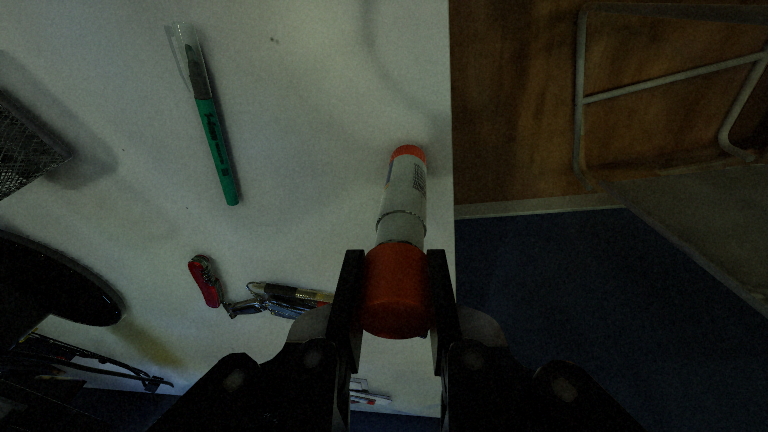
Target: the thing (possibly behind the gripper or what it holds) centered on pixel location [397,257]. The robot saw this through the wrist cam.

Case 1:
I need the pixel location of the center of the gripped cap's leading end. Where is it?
x=396, y=264

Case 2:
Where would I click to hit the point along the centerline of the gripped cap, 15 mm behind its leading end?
x=395, y=296

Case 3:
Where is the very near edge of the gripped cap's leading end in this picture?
x=398, y=242

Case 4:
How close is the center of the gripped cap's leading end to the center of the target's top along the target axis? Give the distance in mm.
12.1 mm

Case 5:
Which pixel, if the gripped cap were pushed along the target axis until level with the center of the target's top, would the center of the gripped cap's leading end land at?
x=398, y=244

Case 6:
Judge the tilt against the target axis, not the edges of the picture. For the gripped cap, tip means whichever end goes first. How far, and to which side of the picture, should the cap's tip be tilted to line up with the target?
4° to the right

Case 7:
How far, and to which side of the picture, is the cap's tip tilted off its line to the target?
4° to the left

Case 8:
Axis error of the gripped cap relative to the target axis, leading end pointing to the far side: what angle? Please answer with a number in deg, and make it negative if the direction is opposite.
-1

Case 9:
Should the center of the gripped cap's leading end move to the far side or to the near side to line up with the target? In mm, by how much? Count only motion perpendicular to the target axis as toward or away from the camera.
8.8 mm to the far side

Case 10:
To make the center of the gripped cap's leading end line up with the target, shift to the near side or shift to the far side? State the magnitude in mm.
8.8 mm to the far side

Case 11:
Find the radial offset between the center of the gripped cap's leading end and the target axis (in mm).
8.8
